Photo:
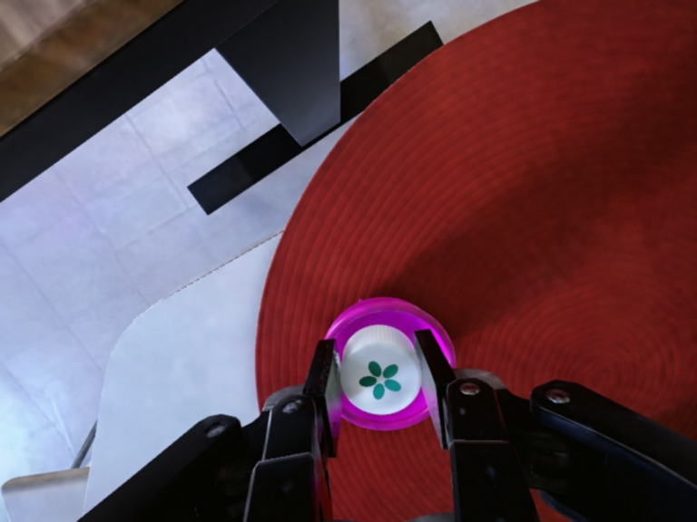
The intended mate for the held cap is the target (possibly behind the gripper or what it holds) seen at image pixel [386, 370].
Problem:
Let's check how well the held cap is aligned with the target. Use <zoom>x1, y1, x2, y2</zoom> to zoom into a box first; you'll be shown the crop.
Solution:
<zoom>240, 230, 510, 500</zoom>
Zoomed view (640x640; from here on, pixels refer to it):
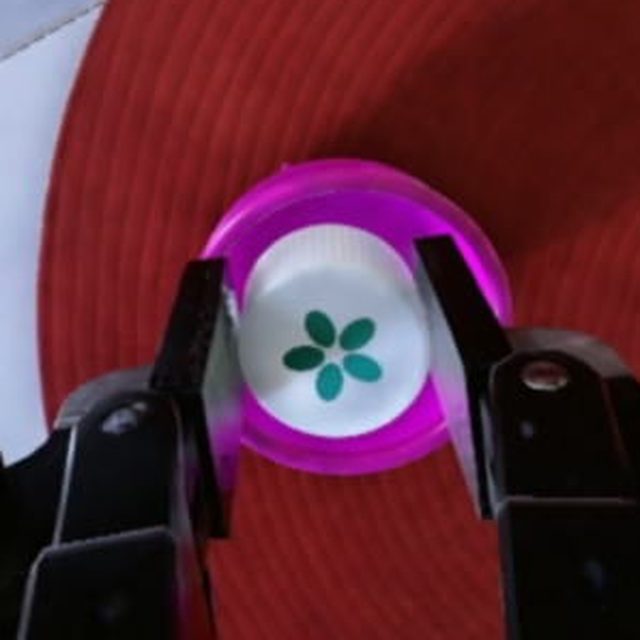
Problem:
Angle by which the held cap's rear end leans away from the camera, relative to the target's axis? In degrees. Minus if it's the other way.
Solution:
-1
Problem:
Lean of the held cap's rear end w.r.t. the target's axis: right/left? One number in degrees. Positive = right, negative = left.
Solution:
-4
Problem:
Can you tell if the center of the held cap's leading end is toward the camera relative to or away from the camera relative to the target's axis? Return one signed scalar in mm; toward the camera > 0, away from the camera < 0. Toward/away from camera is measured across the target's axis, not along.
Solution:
9.0
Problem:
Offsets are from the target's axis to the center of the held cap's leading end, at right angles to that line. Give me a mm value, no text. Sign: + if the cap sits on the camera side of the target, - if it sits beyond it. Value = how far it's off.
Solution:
9.0
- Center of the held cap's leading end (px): (330, 303)
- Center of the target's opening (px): (348, 333)
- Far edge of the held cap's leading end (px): (348, 380)
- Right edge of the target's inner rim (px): (495, 299)
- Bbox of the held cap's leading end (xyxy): [243, 222, 417, 382]
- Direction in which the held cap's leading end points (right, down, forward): [0.05, -0.20, 0.98]
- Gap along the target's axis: 4.8 mm
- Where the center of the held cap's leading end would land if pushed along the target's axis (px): (327, 290)
